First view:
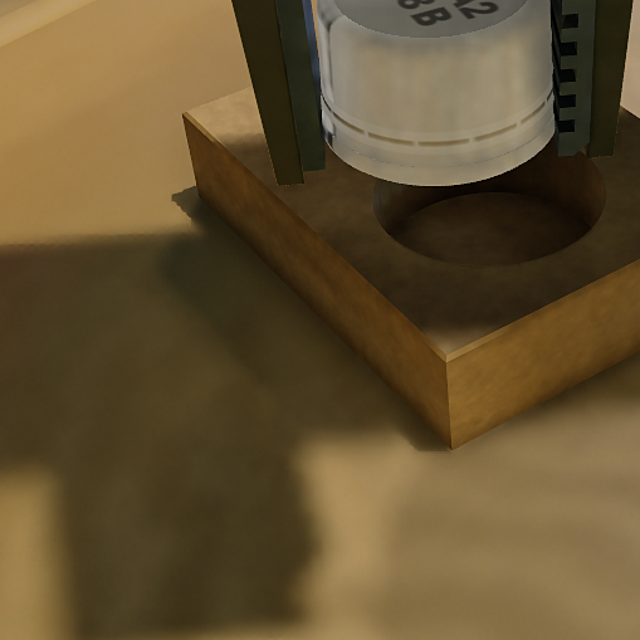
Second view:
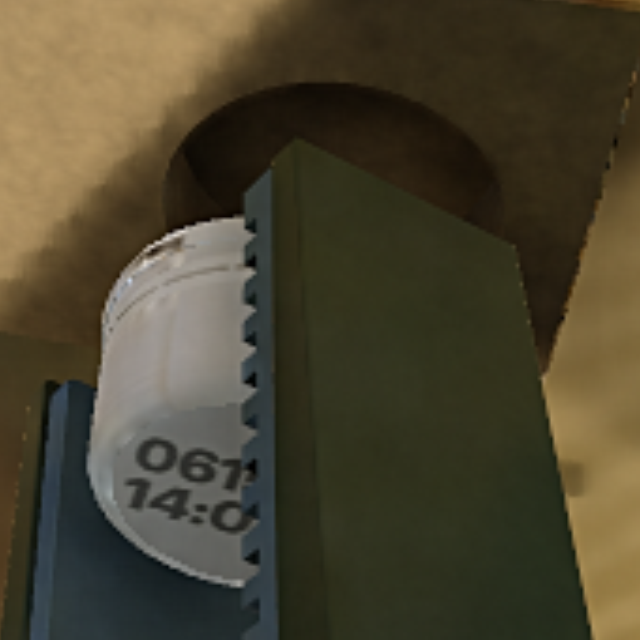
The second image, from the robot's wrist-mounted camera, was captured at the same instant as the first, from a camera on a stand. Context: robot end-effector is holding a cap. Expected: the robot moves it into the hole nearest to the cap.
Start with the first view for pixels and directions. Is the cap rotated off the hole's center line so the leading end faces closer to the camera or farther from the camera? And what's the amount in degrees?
0 degrees

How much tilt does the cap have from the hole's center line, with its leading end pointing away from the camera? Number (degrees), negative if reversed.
0
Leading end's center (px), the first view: [440, 121]
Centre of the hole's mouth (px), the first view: [489, 192]
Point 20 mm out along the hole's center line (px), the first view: [484, 67]
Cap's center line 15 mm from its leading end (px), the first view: [434, 20]
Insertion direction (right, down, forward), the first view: [0.03, 0.72, 0.69]
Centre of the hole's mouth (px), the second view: [332, 216]
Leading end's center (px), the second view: [278, 336]
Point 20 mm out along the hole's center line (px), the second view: [318, 369]
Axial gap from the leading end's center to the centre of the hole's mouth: 11.9 mm
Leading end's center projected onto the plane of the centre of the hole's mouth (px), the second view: [289, 247]
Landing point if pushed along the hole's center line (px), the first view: [444, 194]

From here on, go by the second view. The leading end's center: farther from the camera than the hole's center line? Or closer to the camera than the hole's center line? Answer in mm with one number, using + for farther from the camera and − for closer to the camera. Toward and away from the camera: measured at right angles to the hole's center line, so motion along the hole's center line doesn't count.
4.9

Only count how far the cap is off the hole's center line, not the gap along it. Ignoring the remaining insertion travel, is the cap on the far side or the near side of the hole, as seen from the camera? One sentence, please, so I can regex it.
It is on the far side.
